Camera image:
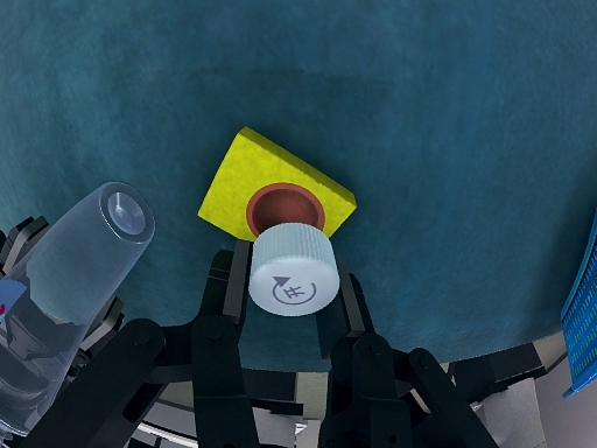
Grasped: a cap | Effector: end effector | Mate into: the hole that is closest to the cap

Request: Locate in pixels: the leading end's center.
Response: (292, 255)
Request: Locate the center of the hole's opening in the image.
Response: (284, 219)
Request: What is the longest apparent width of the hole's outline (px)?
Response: 67
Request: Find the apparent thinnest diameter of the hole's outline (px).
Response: 56
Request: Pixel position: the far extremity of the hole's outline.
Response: (280, 244)
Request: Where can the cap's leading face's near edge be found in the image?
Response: (298, 222)
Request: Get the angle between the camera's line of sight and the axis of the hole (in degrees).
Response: 33.2
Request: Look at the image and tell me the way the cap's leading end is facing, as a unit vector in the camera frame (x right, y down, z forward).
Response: [-0.06, -0.57, 0.82]
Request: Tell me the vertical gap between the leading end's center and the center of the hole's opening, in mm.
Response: 29.3
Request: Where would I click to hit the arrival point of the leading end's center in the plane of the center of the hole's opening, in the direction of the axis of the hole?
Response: (297, 215)
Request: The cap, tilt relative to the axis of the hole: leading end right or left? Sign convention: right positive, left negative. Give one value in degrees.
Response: -7.6
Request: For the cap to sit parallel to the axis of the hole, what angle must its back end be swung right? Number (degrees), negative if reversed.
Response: -7.6
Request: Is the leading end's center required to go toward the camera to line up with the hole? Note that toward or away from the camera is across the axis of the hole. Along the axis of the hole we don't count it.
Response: no
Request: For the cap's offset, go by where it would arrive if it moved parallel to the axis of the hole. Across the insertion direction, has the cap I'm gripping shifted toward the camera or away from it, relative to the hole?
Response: It has shifted toward the camera.
